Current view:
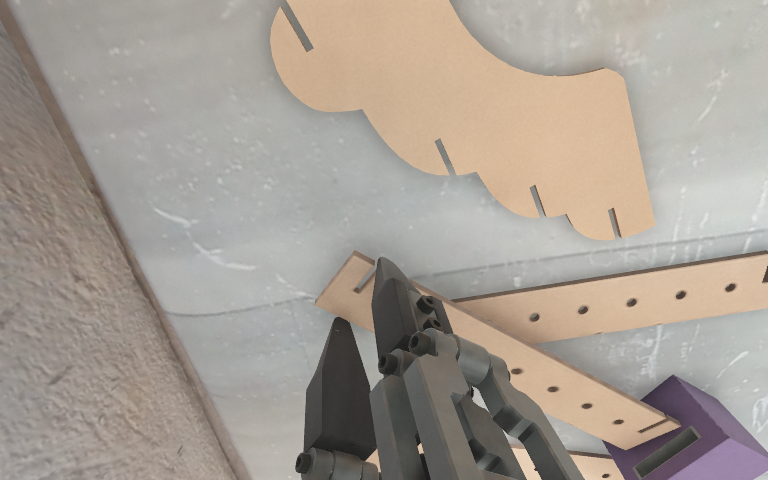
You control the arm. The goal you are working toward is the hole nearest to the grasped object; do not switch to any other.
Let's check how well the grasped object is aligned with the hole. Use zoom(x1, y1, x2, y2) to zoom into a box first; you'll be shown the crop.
zoom(430, 180, 730, 480)
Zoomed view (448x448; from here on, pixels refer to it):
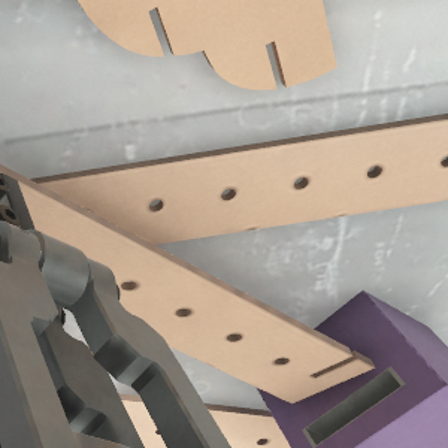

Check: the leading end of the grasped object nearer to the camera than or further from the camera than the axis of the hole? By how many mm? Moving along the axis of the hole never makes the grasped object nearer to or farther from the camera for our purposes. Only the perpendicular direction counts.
Further, 7.0 mm

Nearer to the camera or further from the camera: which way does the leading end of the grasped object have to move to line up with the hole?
Nearer

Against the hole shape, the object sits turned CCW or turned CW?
CW

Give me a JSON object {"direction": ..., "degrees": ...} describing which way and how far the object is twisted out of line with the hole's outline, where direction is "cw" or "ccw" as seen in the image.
{"direction": "cw", "degrees": 11.3}

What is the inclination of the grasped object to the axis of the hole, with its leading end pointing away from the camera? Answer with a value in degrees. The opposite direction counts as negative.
0.2

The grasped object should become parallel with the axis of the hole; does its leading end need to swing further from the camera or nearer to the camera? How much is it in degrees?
Nearer, 0.2°

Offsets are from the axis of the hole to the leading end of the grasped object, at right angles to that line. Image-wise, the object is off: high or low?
High

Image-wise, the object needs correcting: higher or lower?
Lower
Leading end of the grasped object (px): [330, 382]
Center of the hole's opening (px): [351, 408]
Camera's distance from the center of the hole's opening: 28.4 cm
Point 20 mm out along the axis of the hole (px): [313, 390]
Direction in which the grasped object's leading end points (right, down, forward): [0.84, 0.46, 0.28]
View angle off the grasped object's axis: 34.6°
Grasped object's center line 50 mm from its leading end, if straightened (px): [234, 336]
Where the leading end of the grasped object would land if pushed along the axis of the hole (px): [336, 385]
